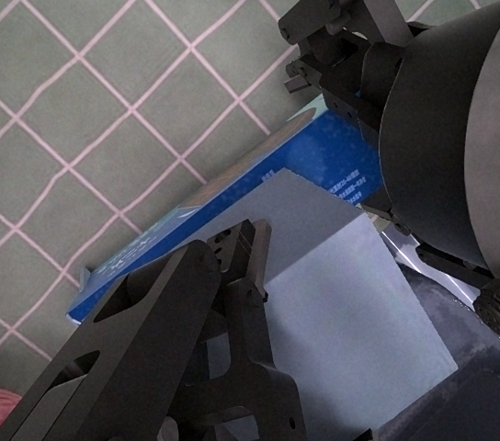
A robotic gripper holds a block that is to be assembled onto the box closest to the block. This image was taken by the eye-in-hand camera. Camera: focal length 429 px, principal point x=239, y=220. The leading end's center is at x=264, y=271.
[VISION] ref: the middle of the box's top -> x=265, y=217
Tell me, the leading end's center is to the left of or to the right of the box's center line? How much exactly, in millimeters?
left, 3.9 mm
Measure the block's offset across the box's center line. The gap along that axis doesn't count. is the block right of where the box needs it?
no
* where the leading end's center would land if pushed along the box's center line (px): x=257, y=261
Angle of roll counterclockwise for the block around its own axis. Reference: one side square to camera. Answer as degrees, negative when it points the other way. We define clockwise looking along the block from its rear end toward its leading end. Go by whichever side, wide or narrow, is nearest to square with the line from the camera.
1
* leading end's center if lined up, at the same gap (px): x=273, y=224
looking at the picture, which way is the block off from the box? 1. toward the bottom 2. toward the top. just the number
1
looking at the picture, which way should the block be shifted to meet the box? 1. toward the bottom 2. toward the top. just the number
2
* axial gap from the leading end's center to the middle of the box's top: 16.7 mm
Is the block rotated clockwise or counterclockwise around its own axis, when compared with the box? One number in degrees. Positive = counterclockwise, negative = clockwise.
-1
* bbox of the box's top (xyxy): [65, 65, 453, 375]
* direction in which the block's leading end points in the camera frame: [-0.22, -0.29, 0.93]
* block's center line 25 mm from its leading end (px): x=281, y=295
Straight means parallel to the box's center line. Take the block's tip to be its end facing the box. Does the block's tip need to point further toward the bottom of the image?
Yes
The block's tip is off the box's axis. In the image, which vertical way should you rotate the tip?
Down
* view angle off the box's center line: 17°
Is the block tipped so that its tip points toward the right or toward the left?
Its tip points toward the left.
